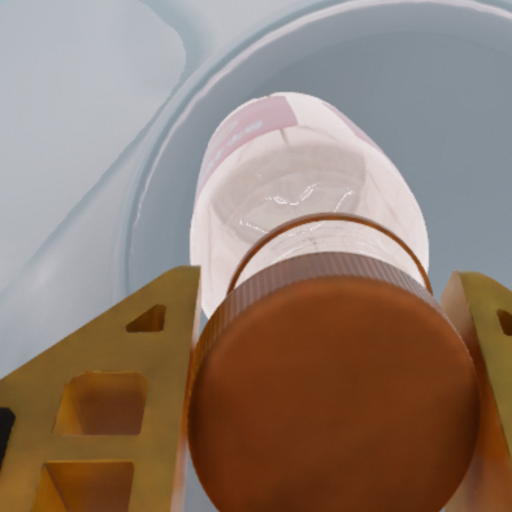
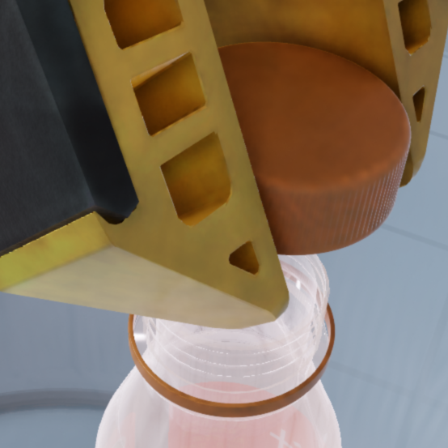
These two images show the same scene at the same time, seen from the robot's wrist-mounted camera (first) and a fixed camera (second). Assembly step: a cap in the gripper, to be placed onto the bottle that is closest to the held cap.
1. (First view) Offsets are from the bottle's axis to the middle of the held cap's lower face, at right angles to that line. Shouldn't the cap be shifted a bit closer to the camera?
No

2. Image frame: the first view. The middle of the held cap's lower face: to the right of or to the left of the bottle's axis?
left

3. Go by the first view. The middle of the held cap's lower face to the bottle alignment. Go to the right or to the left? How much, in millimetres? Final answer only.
3 mm right

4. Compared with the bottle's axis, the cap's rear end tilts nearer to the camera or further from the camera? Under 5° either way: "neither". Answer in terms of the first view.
neither
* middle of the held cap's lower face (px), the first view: (327, 384)
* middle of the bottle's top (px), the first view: (338, 344)
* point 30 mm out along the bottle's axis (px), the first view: (362, 421)
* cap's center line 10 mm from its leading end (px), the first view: (335, 413)
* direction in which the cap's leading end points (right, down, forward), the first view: [-0.13, -0.11, 0.99]
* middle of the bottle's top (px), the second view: (238, 277)
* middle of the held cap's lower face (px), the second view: (279, 170)
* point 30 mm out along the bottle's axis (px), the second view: (250, 148)
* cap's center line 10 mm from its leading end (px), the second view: (287, 122)
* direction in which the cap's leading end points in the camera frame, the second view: [-0.17, 0.73, 0.66]
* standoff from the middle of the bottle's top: 25 mm
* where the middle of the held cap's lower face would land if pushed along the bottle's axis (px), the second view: (266, 271)
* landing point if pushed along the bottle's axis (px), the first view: (313, 326)

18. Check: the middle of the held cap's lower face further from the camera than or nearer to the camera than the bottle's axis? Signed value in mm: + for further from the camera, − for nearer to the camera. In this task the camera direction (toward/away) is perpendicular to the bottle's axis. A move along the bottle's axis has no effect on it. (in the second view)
2

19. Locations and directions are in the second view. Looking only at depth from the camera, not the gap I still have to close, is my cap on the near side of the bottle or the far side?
It's on the far side.
